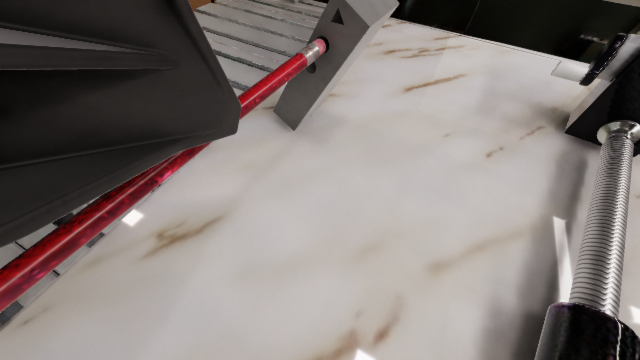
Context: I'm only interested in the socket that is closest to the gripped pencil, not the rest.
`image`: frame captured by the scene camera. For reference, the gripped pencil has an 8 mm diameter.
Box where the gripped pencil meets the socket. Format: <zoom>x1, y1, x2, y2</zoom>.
<zoom>270, 0, 370, 100</zoom>
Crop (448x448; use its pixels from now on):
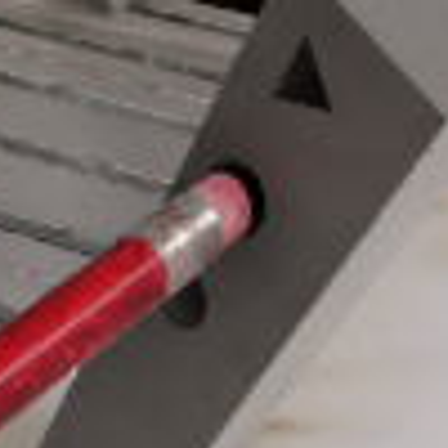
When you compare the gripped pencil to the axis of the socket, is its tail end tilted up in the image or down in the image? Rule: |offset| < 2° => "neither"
neither
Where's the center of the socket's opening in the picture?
[234, 200]
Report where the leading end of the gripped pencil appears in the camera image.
[229, 202]
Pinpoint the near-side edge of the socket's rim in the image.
[260, 182]
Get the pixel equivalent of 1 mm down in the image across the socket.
9.2
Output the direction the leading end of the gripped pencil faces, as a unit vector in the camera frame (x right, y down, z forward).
[0.52, -0.69, 0.50]
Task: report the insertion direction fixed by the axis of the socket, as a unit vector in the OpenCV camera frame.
[0.51, -0.66, 0.54]
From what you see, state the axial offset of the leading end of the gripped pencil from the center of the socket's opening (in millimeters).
1 mm
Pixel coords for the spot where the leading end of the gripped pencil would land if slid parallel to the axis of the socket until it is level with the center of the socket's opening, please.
[233, 200]
